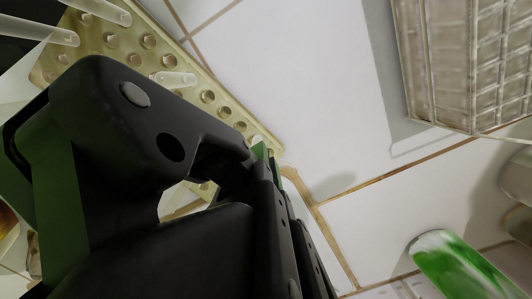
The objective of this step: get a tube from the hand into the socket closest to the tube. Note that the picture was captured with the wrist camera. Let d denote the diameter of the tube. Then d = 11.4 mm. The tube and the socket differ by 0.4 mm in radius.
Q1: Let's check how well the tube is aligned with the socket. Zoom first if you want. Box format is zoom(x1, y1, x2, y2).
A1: zoom(210, 90, 310, 190)
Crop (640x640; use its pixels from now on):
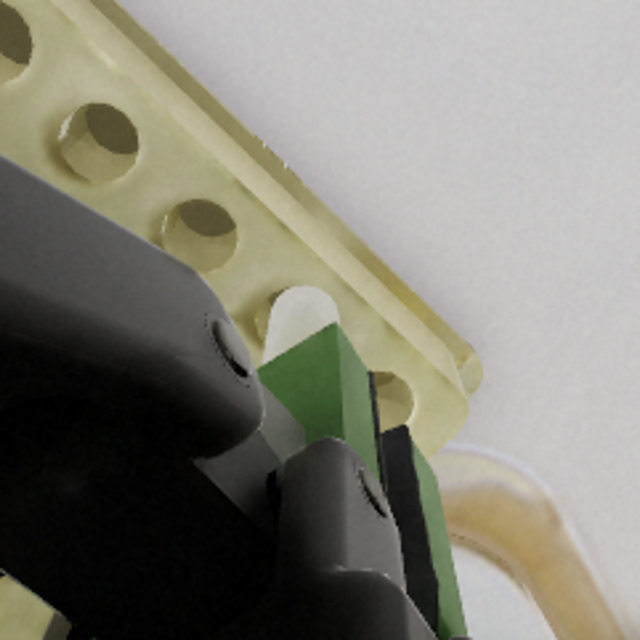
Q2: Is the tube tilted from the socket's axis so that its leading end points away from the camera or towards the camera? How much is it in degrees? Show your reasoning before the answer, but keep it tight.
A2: If it were straight, the tube would be seen about 20° from end-on
It's seen about 20° from end-on
Its back end leans 20 - 20 = 0°
Answer: 0 deg
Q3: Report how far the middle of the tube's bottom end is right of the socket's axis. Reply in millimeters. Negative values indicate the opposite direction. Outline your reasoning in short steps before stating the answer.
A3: Leading end at (304, 317), socket at (292, 322)
Gap along the axis ≈ 1.4 mm
Pushed straight in, it lands at (304, 314)
Its miss has a component of 11.7 px right
Scale that way ≈ 5.98 px/mm
Offset = 11.7 / 5.98 = 2.0 mm
Answer: +2.0
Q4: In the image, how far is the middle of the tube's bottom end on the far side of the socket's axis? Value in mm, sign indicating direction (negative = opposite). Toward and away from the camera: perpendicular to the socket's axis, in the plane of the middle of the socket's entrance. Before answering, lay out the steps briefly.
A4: Leading end at (304, 317), socket at (292, 322)
Gap along the axis ≈ 1.4 mm
Pushed straight in, it lands at (304, 314)
Its miss has a component of 9.1 px towards the camera
Scale that way ≈ 5.61 px/mm
Offset = 9.1 / 5.61 = 1.6 mm
Answer: -1.6
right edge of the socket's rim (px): (329, 324)
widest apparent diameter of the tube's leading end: 68 px
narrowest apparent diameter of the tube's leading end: 64 px
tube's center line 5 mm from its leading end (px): (303, 327)
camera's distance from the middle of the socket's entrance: 18.1 cm
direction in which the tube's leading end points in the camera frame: [-0.02, -0.39, 0.92]
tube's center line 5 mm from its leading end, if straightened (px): (304, 327)
